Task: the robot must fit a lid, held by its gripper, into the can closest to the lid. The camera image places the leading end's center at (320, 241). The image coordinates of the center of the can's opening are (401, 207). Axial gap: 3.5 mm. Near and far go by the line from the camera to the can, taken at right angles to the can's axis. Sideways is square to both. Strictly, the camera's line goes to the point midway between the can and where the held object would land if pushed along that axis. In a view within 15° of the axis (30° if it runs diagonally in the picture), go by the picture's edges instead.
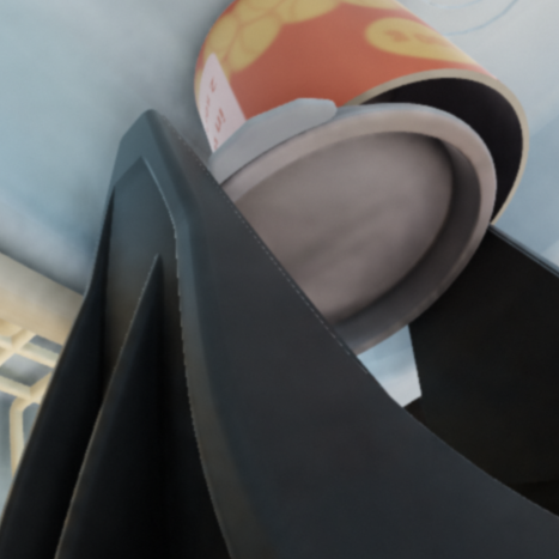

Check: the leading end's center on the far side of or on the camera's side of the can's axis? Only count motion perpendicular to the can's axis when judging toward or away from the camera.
camera's side
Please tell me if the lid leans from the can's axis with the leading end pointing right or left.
left
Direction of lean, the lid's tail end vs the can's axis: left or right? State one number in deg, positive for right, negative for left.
3.2
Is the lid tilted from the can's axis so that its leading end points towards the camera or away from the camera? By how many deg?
1.5 deg towards
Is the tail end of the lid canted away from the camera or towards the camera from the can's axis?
away
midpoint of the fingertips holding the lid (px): (292, 162)
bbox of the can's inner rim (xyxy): [259, 76, 522, 303]
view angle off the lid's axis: 53.4 deg
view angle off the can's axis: 53.4 deg
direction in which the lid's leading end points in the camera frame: [-0.43, -0.60, 0.67]
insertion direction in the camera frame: [-0.38, -0.61, 0.69]
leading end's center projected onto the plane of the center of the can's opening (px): (313, 228)
